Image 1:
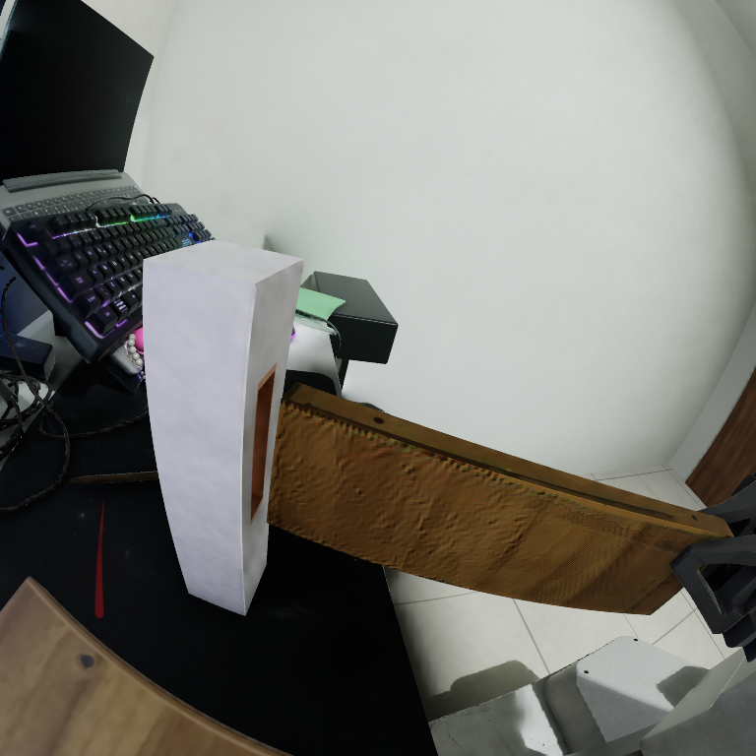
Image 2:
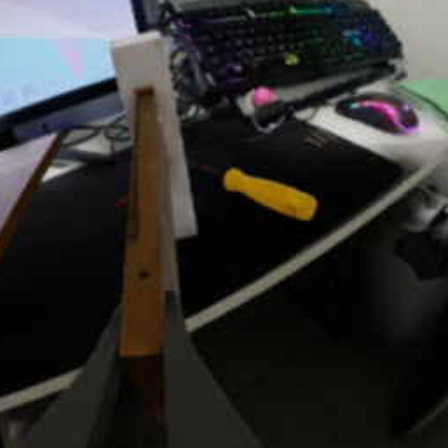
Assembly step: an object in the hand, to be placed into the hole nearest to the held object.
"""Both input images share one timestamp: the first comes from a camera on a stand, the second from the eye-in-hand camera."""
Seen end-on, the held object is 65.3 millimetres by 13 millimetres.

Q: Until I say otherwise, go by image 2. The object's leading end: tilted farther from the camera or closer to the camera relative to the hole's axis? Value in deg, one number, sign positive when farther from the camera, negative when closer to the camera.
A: -1
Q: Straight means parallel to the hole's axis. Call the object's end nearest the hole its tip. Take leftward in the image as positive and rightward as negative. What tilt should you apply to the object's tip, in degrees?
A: 5°
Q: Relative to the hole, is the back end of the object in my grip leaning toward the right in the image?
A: No
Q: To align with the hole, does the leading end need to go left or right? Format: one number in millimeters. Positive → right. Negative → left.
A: -0.1
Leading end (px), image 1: (278, 460)
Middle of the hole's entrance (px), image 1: (260, 454)
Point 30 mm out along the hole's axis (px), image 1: (334, 477)
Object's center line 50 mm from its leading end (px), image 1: (402, 505)
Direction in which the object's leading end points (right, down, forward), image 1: [-0.94, -0.32, 0.06]
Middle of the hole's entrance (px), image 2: (152, 129)
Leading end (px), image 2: (153, 133)
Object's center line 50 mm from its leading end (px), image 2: (154, 166)
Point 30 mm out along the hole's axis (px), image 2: (156, 145)
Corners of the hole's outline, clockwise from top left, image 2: (134, 92), (153, 88), (168, 163), (151, 167)
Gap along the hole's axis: 7.5 mm
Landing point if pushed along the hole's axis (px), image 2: (152, 129)
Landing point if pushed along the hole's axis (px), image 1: (260, 454)
